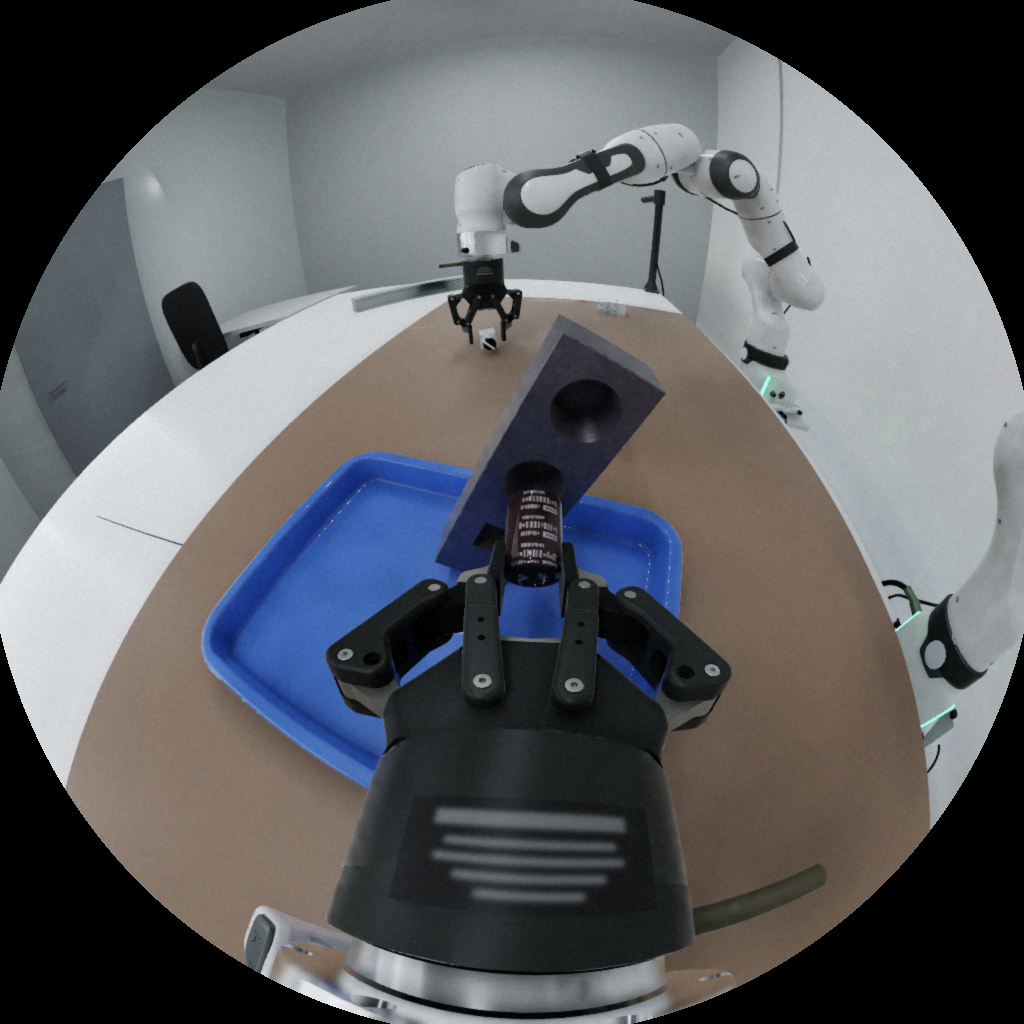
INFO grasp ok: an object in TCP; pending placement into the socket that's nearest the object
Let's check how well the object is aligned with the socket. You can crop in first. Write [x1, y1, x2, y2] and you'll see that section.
[460, 430, 670, 640]
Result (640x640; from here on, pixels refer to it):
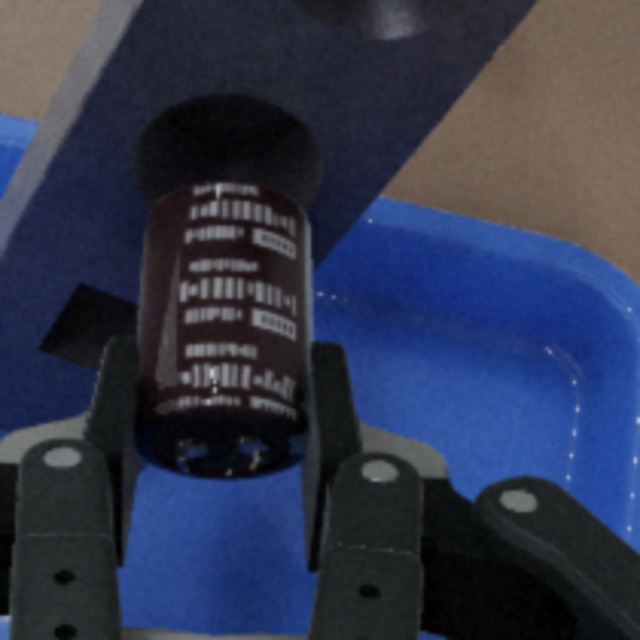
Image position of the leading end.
(227, 225)
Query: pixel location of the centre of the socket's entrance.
(227, 171)
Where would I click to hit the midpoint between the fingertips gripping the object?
(223, 385)
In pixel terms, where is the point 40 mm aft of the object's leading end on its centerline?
(221, 427)
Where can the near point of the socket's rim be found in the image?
(230, 94)
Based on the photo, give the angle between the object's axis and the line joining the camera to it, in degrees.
55°
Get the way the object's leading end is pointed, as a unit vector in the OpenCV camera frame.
[0.06, -0.83, 0.55]
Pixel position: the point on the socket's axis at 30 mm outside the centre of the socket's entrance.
(221, 291)
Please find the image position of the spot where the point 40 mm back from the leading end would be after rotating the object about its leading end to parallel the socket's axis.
(219, 400)
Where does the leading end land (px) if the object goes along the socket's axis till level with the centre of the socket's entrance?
(228, 202)
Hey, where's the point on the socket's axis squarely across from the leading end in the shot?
(226, 194)
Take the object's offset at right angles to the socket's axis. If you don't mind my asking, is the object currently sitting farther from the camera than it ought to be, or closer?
farther
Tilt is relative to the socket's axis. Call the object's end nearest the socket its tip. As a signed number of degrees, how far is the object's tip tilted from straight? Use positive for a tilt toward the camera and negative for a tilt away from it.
+12°
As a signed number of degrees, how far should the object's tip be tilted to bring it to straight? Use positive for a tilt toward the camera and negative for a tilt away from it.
-12°
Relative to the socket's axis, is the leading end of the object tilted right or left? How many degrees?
left, 1°
